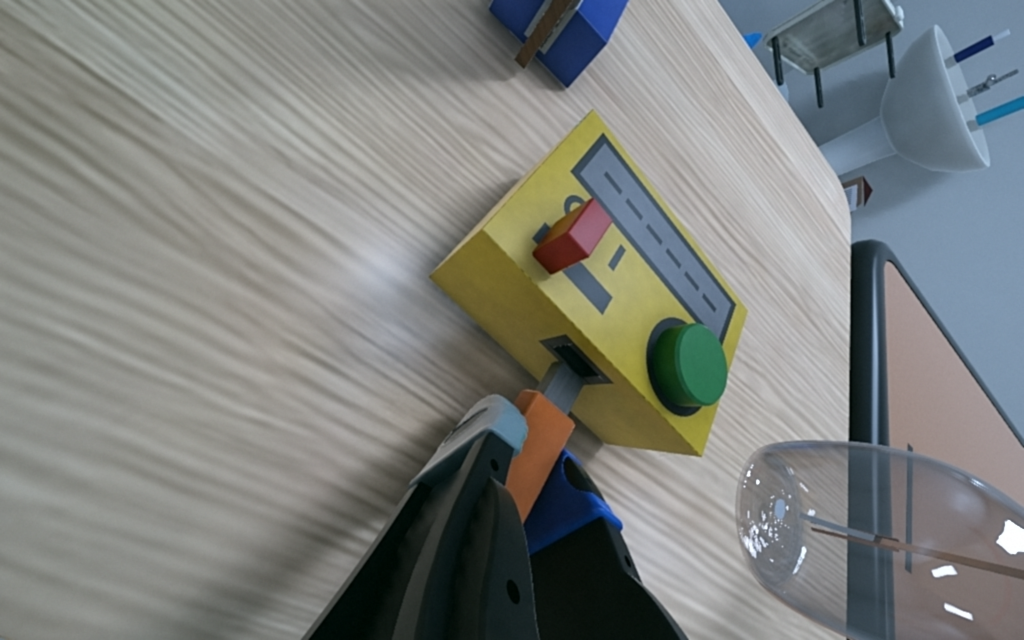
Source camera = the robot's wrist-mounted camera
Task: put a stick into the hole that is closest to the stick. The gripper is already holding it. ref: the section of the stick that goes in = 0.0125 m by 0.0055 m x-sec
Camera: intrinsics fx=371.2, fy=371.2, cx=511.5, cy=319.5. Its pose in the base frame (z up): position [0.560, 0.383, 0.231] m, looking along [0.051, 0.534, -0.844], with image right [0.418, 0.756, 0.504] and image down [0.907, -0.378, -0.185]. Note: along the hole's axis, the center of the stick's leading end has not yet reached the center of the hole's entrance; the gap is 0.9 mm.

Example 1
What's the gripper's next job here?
Swing the stick's back end 6 deg toward the camera, pivoting on its leading end. Turn it 4 deg counterclockwise, as seen from its back end. Move the stick 6.2 mm toward the camera. Then slide it straight in.

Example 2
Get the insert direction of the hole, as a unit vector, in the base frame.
[-0.41, 0.91, 0.00]

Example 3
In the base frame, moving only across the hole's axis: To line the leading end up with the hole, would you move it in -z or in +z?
+z

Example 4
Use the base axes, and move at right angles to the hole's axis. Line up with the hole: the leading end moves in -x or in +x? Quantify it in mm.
-x, 2.8 mm

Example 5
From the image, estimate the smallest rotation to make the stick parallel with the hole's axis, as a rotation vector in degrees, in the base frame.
[-5, -2, -3]

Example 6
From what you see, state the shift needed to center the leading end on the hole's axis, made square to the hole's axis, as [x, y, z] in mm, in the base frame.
[-2.8, -1.2, 5.4]

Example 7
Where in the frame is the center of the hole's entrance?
(575, 361)

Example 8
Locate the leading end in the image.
(569, 370)

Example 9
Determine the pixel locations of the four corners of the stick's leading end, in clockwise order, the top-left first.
(553, 359), (563, 359), (586, 381), (575, 380)

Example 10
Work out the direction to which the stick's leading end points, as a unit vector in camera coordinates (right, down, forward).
[0.52, -0.76, 0.38]

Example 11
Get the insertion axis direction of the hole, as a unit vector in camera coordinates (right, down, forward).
[0.52, -0.72, 0.47]

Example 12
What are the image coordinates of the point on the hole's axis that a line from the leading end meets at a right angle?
(574, 363)

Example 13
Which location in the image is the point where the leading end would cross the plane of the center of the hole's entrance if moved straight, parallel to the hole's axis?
(570, 368)
